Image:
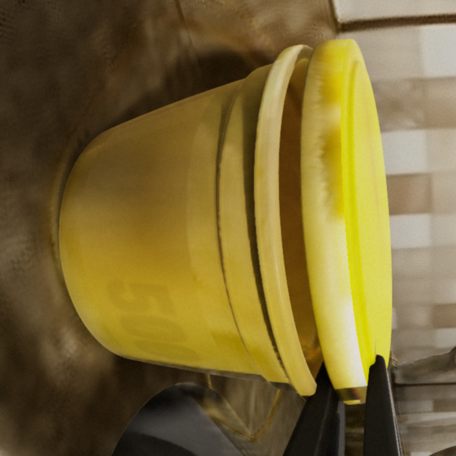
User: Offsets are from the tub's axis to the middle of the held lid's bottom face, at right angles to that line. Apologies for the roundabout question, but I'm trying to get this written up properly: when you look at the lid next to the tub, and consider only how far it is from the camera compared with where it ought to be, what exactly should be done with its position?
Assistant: Move it closer to the camera
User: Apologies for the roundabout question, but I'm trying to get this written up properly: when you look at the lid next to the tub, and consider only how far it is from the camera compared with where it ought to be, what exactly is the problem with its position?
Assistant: It's too far from the camera
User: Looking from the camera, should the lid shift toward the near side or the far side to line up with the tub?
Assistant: Near side
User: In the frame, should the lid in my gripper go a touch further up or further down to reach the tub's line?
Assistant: down
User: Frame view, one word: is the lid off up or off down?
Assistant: up
